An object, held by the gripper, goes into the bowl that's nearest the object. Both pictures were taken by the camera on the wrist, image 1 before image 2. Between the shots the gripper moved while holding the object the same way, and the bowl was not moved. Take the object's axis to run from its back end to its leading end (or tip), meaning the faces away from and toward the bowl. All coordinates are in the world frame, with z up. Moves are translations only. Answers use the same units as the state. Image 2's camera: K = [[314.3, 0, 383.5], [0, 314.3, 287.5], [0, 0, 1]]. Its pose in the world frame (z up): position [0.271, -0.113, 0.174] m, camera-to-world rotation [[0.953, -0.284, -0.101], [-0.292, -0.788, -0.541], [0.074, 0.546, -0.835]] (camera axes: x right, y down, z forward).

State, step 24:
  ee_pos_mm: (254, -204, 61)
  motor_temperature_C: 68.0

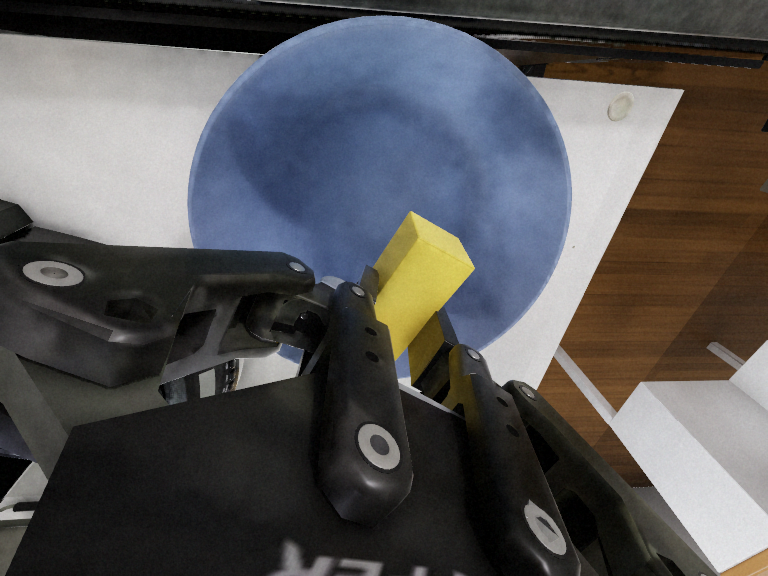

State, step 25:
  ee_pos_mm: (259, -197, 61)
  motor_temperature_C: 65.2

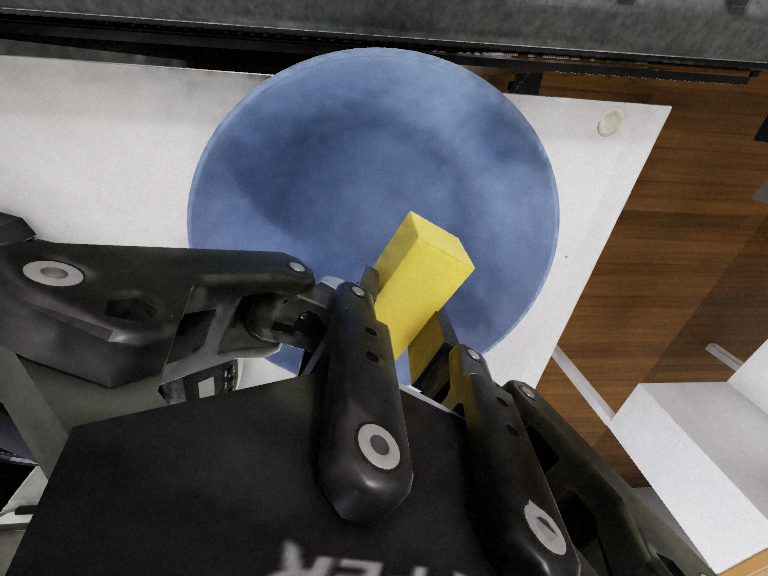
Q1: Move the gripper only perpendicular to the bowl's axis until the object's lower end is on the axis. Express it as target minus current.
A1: (0, 11, 0)
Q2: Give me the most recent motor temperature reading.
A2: 65.2 C
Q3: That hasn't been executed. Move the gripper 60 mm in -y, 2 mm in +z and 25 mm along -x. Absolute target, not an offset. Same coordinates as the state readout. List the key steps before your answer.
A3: Now at (259, -197, 61)
Move by (-25, -60, 2)
x: 259 - 25 = 234
y: -197 - 60 = -257
z: 61 + 2 = 63
=> (234, -257, 63)
